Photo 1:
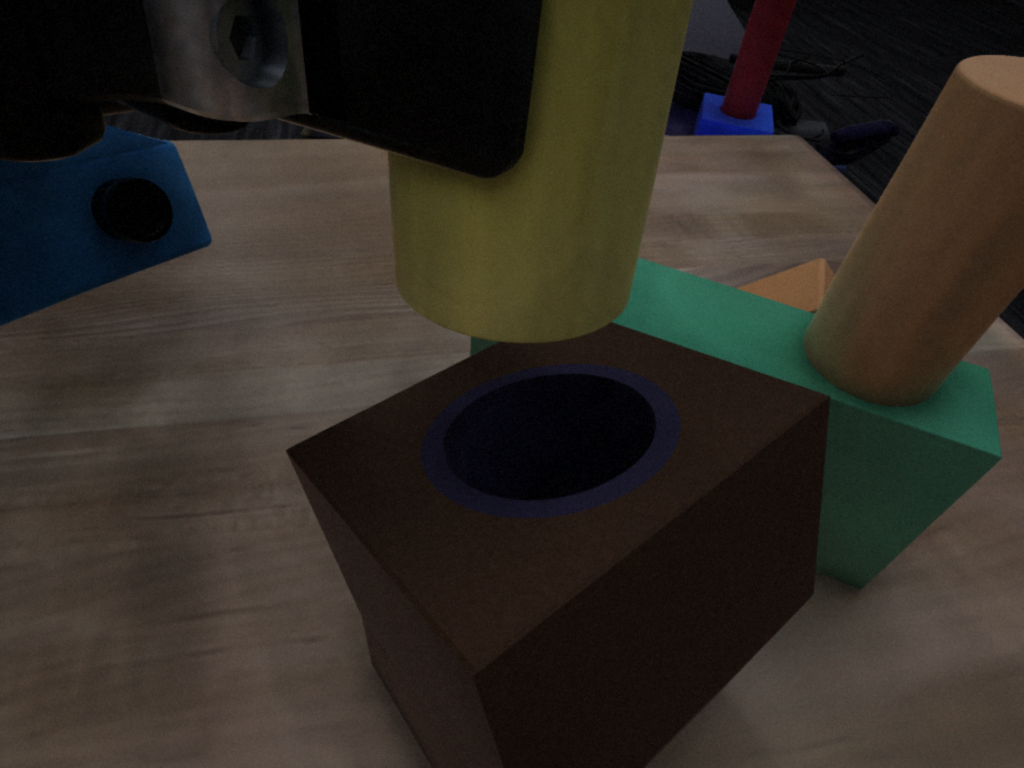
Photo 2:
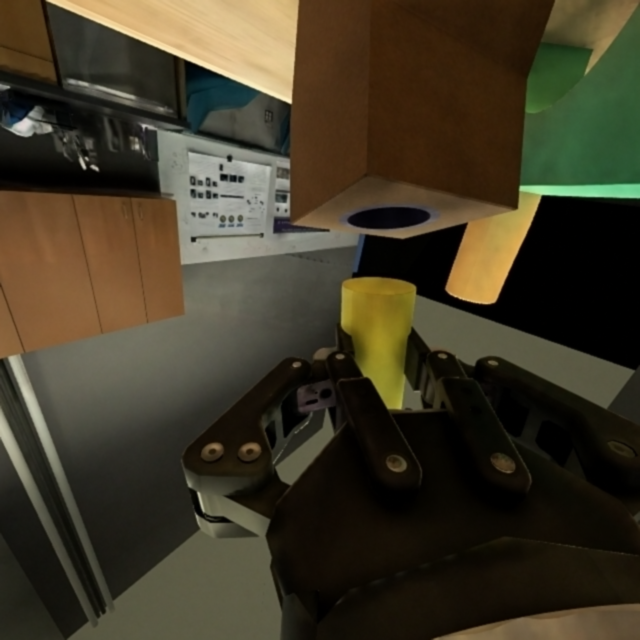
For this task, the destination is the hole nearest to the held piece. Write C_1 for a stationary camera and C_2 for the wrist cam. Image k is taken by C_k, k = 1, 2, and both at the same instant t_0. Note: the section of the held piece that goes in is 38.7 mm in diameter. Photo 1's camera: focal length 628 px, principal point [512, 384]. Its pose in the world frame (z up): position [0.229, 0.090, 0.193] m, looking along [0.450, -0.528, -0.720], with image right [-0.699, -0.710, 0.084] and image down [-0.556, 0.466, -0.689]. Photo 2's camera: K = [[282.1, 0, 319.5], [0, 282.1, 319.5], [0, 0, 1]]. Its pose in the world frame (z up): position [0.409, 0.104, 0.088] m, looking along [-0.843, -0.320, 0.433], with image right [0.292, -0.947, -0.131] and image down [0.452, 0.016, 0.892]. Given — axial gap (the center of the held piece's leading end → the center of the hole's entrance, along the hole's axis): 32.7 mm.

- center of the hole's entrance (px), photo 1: [546, 428]
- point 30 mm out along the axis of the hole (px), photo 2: [385, 279]
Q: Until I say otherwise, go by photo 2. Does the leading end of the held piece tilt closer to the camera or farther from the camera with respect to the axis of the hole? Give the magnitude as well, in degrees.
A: 15 degrees closer
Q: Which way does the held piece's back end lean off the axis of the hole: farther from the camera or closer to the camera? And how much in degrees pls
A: 15 degrees farther
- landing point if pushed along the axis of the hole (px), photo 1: [543, 439]
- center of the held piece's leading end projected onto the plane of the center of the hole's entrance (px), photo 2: [380, 220]
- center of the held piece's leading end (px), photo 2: [378, 284]
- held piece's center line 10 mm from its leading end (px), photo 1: [515, 221]
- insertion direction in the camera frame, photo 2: [0.01, -1.00, -0.09]
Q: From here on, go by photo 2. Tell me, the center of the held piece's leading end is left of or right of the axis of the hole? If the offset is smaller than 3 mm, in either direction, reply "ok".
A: left
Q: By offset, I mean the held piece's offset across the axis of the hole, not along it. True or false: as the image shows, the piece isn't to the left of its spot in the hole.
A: False
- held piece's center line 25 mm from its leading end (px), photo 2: [374, 329]
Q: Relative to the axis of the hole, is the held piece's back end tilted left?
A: yes
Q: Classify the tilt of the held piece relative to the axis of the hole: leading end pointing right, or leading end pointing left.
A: right
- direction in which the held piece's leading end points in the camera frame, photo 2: [0.01, -0.94, -0.35]
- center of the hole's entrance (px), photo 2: [387, 219]
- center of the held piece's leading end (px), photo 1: [511, 279]
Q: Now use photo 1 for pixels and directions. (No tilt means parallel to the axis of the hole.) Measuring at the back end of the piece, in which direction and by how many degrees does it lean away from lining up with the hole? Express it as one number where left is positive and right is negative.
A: -13°
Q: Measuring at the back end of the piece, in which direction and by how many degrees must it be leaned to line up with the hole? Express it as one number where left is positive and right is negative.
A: +13°
